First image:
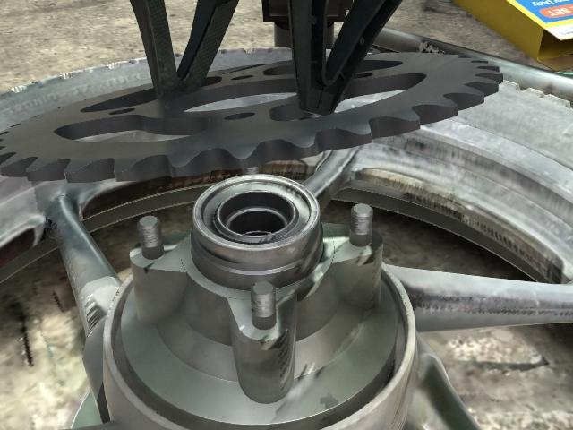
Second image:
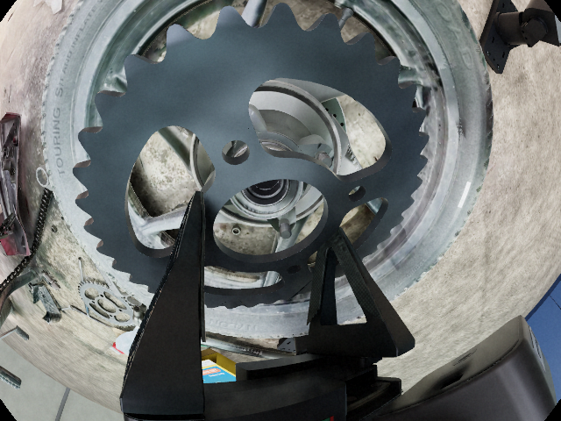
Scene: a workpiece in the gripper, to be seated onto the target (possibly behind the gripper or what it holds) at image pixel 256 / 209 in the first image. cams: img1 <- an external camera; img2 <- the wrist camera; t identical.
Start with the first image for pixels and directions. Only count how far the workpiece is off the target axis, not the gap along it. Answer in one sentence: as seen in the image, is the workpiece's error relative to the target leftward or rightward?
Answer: Its error is leftward.

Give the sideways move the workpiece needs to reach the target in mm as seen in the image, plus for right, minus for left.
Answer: +3.4 mm

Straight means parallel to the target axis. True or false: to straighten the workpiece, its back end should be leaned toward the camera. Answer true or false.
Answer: true

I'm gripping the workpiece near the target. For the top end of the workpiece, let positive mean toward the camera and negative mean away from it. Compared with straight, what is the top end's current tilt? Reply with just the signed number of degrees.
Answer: -18.4

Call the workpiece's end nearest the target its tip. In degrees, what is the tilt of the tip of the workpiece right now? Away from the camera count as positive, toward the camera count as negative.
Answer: -18.4°

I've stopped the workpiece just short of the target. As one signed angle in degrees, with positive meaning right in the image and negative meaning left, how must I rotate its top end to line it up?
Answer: 6.5°
